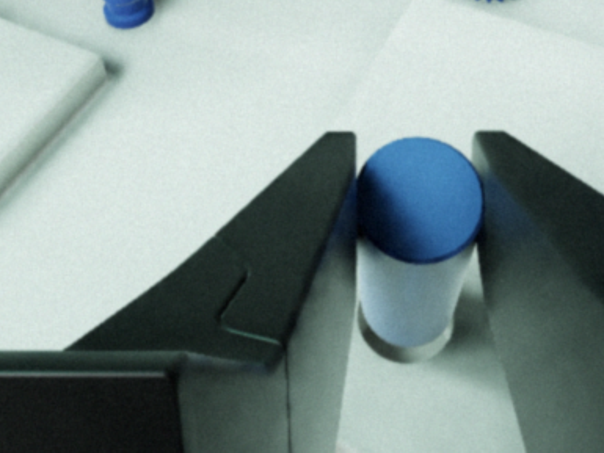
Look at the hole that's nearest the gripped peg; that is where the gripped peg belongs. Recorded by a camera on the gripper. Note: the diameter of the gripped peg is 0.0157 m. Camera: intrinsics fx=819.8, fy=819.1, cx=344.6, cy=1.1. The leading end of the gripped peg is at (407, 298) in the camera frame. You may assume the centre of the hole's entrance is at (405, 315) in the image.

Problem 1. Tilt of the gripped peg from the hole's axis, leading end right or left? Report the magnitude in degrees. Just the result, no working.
1.0 degrees left
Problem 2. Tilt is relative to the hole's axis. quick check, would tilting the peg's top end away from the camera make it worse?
no
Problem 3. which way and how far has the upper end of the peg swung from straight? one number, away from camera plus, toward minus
-14.2°
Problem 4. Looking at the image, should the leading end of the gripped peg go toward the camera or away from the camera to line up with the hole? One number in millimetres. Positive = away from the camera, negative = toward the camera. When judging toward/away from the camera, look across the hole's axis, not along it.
+1.6
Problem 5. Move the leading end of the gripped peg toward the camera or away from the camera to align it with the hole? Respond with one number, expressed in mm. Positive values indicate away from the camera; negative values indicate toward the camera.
+1.6
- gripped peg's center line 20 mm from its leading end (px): (411, 265)
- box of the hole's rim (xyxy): [358, 272, 453, 362]
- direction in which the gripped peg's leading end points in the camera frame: [0.03, 0.55, 0.83]
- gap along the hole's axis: 9.2 mm
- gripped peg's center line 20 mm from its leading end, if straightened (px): (410, 233)
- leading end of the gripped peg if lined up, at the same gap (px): (406, 289)
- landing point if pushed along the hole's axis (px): (406, 324)
